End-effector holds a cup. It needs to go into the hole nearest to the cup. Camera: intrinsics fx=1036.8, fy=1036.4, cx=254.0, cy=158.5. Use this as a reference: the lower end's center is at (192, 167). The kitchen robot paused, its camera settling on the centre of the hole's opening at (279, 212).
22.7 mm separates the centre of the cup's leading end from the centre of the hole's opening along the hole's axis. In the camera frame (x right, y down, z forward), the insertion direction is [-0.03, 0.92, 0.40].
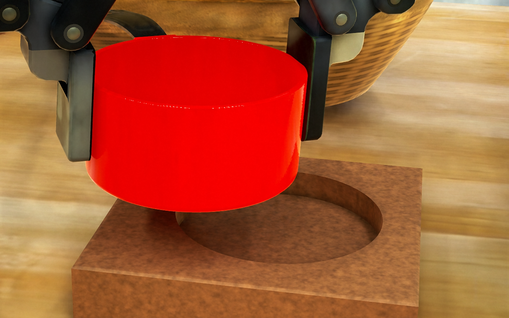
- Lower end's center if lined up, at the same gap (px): (281, 154)
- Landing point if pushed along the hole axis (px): (191, 228)
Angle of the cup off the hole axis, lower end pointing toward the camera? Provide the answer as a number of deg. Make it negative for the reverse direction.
0
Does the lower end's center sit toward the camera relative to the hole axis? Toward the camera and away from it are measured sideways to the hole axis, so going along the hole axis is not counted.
Yes
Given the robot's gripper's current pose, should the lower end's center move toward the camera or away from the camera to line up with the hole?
Away
